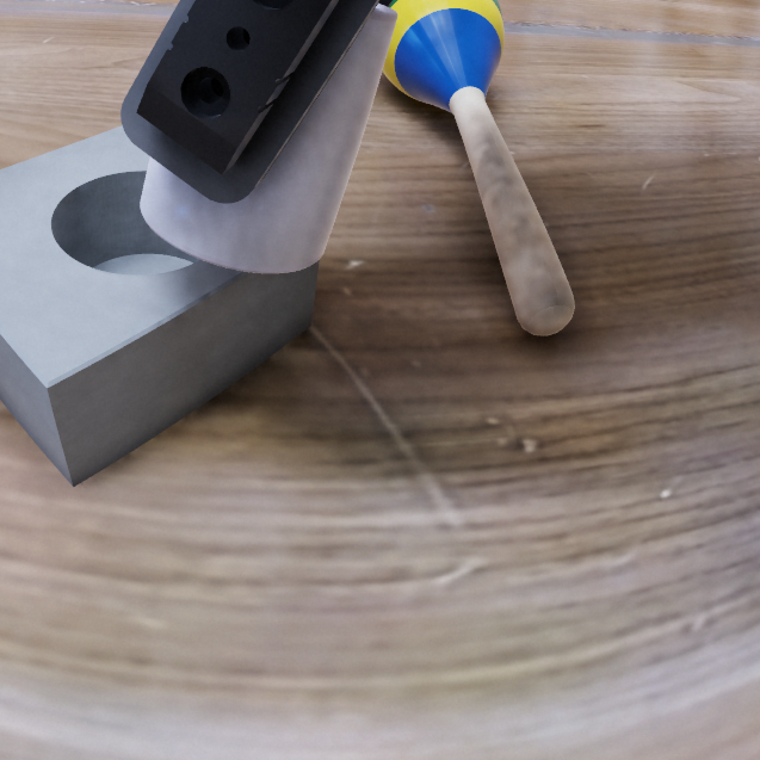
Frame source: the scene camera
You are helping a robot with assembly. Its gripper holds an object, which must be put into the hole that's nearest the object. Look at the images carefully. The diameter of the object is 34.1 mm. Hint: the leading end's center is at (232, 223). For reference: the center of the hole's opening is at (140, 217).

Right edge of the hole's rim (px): (229, 216)
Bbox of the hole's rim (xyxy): [51, 171, 230, 274]
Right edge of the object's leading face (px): (322, 239)
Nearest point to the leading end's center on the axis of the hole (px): (137, 156)
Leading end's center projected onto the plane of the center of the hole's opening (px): (230, 288)
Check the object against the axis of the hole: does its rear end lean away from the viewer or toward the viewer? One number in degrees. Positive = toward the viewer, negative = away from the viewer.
-9
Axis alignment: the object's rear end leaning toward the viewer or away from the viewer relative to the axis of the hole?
Away
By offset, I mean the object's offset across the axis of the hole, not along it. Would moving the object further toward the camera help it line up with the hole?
No
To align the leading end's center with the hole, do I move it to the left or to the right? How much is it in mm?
Left, 18.2 mm
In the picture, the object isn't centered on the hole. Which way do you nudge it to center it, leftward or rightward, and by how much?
Leftward, 18.2 mm
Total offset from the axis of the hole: 30.3 mm
